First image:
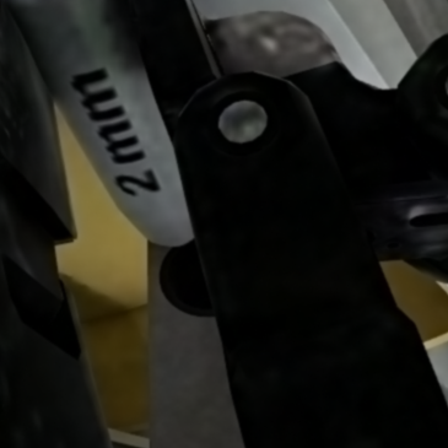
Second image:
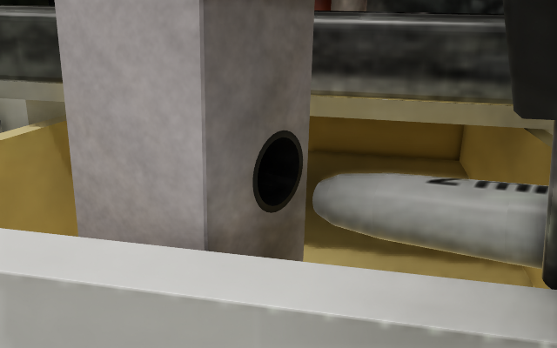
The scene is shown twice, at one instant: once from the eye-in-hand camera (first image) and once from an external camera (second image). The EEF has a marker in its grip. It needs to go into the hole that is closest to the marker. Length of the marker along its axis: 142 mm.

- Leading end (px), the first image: [176, 227]
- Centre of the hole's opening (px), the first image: [211, 271]
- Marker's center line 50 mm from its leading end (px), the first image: [112, 98]
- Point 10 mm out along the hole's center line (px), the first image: [203, 251]
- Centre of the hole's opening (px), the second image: [279, 171]
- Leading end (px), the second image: [320, 197]
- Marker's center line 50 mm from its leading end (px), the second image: [505, 221]
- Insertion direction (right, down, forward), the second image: [-0.82, -0.19, 0.54]
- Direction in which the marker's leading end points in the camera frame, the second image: [-0.82, -0.09, 0.57]
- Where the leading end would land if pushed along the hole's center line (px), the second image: [289, 189]
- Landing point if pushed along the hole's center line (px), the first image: [186, 250]

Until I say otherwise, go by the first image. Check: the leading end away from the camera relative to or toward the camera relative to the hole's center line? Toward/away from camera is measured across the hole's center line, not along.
Away

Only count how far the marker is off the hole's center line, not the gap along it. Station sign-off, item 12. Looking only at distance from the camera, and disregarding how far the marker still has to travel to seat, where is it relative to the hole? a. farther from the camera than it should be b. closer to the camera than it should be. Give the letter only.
a

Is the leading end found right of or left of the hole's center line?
Left

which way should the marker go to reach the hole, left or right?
right

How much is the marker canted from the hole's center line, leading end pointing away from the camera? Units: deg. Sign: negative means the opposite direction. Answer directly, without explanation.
6

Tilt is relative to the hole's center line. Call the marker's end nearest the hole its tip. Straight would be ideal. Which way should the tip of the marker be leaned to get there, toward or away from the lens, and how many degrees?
Toward the lens, 6°

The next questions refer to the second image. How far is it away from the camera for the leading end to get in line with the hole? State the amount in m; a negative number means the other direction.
-0.008

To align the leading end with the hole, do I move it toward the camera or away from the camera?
Toward
